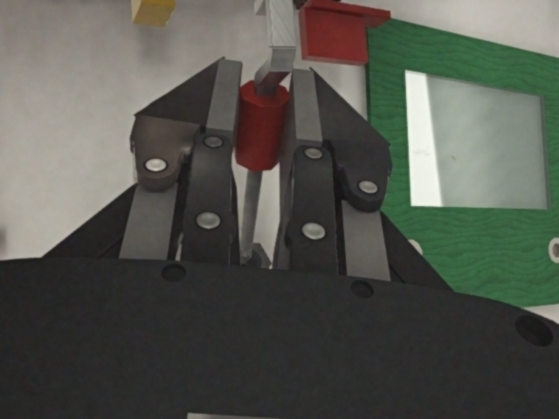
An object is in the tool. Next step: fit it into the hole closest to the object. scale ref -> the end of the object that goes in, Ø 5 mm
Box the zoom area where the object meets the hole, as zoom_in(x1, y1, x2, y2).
zoom_in(190, 210, 290, 310)
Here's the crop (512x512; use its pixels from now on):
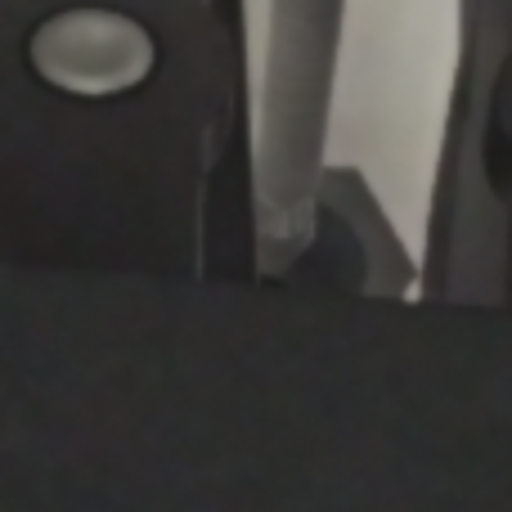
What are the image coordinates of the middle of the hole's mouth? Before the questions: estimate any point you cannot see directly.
(299, 266)
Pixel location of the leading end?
(275, 261)
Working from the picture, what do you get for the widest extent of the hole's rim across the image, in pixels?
139
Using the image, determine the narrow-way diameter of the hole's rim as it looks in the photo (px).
131
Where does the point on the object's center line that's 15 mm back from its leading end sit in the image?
(292, 122)
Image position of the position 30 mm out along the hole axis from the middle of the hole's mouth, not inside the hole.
(389, 139)
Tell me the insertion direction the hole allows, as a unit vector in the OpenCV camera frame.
[-0.25, 0.37, 0.90]
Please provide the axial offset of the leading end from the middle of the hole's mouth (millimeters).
2
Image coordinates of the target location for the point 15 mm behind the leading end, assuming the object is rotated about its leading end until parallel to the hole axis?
(315, 201)
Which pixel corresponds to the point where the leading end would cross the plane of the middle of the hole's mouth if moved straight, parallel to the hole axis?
(270, 268)
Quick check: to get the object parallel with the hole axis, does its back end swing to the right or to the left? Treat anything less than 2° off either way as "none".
right
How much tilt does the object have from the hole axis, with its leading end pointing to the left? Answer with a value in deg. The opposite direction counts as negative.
-5.7
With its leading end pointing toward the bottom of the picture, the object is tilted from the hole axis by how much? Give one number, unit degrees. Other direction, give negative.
+24.0
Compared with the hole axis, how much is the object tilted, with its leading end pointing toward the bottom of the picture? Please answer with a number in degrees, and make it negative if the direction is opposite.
+24.0
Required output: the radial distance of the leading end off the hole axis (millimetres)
2
